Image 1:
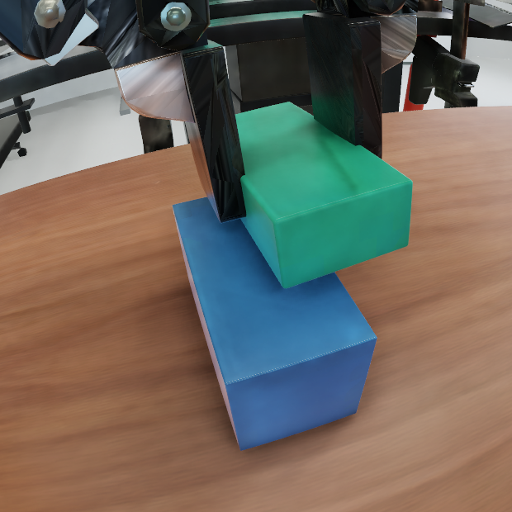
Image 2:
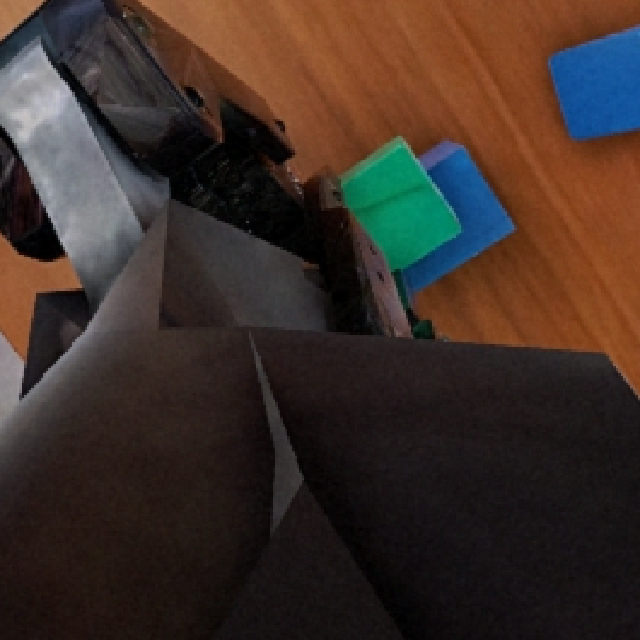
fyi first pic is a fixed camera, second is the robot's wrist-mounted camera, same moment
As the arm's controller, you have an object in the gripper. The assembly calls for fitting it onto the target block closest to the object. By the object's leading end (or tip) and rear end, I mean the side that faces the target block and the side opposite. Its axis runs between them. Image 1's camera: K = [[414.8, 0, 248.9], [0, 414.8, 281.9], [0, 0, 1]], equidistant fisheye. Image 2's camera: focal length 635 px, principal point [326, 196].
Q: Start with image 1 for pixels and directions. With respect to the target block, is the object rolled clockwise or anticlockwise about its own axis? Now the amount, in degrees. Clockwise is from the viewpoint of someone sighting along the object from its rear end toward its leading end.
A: 1.3 degrees anticlockwise
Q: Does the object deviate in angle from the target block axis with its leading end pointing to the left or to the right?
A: Right
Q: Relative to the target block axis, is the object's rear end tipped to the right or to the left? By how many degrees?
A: 5.2 degrees left
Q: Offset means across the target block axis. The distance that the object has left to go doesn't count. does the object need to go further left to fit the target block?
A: yes
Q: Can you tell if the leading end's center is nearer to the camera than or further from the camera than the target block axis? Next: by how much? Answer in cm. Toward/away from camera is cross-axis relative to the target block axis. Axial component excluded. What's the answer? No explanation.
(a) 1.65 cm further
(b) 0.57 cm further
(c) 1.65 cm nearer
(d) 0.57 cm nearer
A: a
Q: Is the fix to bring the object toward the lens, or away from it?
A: Toward the lens, 16.5 mm.
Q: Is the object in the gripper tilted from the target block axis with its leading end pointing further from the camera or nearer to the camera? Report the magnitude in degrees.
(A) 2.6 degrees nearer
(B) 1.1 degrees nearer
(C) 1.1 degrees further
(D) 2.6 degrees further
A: A
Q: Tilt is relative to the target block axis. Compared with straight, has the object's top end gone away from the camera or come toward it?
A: Away
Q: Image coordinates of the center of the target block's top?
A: [255, 256]
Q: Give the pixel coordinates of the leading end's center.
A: [291, 199]
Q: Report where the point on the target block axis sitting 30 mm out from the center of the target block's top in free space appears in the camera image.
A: [244, 129]
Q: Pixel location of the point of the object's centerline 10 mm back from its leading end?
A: [286, 162]
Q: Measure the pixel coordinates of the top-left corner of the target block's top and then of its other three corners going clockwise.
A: [170, 204], [273, 181], [380, 337], [223, 386]
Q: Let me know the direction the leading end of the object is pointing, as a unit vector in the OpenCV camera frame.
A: [0.16, 0.75, 0.65]
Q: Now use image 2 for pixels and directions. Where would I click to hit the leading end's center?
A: [339, 234]
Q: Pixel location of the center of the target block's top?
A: [402, 244]
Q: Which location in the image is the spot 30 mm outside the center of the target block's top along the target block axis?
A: [413, 274]
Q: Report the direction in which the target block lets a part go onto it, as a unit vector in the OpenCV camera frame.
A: [0.03, -0.17, 0.99]
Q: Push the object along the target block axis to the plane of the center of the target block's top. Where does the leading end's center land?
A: [339, 231]
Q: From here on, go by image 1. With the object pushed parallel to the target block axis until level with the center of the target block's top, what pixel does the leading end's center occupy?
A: [291, 213]
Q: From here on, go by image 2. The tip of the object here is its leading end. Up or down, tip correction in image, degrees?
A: Down 5.8°
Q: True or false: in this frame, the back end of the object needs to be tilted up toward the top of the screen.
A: True
